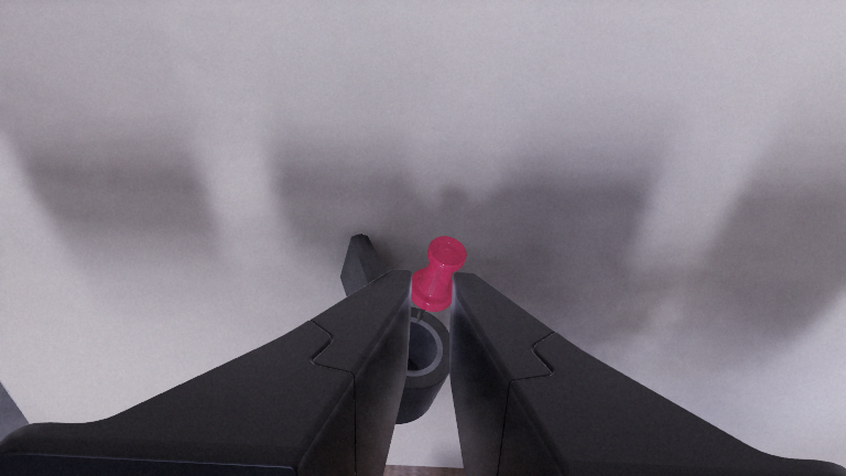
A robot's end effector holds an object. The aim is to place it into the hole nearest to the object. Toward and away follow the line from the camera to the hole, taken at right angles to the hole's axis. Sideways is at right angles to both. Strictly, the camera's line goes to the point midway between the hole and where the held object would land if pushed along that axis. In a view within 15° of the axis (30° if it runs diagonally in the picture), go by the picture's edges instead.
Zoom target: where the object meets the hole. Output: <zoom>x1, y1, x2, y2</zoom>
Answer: <zoom>220, 130, 500, 410</zoom>
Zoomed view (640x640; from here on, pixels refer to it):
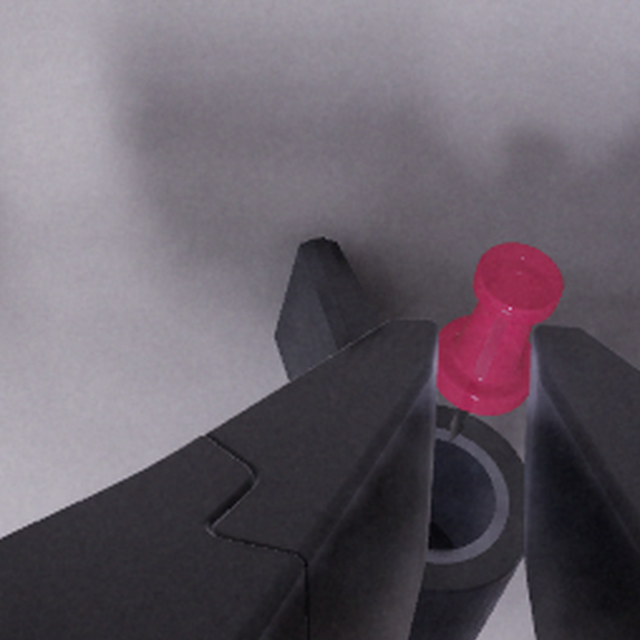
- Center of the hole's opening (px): x=433, y=492
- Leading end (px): x=449, y=443
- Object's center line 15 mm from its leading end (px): x=493, y=340
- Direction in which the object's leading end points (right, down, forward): [-0.24, 0.63, 0.74]
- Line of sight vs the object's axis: 35°
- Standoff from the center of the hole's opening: 14.8 mm
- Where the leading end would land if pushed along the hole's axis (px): x=411, y=528
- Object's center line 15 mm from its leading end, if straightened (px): x=495, y=341

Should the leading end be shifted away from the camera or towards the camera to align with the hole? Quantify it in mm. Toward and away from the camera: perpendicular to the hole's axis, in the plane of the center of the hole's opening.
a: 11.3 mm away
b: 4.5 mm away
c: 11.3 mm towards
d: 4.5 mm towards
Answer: b

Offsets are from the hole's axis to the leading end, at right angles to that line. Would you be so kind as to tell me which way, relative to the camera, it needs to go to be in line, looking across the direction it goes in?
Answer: Away from the camera

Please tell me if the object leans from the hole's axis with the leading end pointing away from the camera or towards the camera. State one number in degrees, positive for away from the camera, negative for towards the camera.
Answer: 0
